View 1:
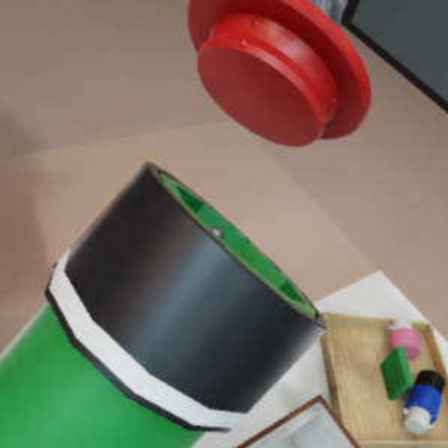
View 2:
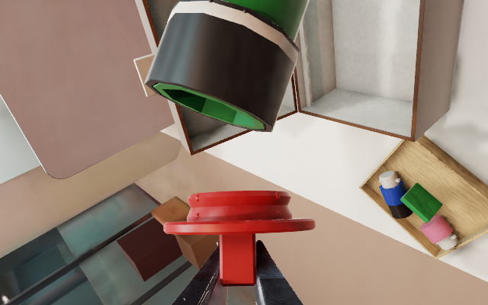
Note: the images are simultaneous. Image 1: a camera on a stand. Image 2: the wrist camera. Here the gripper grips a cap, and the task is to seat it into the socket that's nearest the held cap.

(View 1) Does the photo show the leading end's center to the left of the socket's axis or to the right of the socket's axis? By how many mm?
Left, 22.7 mm

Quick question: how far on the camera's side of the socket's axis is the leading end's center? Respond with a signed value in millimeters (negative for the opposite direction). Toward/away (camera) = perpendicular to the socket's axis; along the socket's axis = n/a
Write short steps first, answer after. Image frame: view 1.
View 1: leading end at [257, 101], socket at [243, 245]
View 2: leading end at [239, 194], socket at [210, 108]
Let g be the gap along the axis, d the offset away from view 1's camera, and s the offset to the right in view 1
s ≈ -22.7 mm
In view 1 it looks 33.1 mm out along the axis: 1.0 g + 0.09 d + 0.01 s = 33.1
In view 2 it looks 22.3 mm across the axis (right is positive): 1.0 d - 0.06 s = 22.3
Solving: g = 31.4 mm, d = 20.9 mm
=> -20.9

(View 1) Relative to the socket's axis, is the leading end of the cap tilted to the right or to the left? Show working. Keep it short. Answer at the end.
Leading end at [257, 101]
30 mm back along its center line: [306, 22]
If it were straight, that would be at [330, 20]
The difference has a component of 20.2 px to the left
At about 3.65 px/mm, that's 20.2 / 3.65 = 5.5 mm
Its tail end leans asin(5.5 / 30) = 11° that way, so its leading end points to the right
=> Right

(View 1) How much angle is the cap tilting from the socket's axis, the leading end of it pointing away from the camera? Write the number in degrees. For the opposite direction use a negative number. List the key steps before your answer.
If it were straight, the cap would be seen about 98° from end-on
It's seen about 117° from end-on
Its tail end leans 117 - 98 = 19° further from the camera, so its leading end points nearer to the camera
=> -19
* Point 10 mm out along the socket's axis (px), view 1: [269, 217]
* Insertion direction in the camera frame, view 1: [-0.68, 0.73, 0.09]
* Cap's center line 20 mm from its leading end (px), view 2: [240, 246]
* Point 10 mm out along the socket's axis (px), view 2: [202, 129]
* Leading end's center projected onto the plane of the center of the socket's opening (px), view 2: [265, 120]
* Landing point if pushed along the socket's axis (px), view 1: [184, 184]
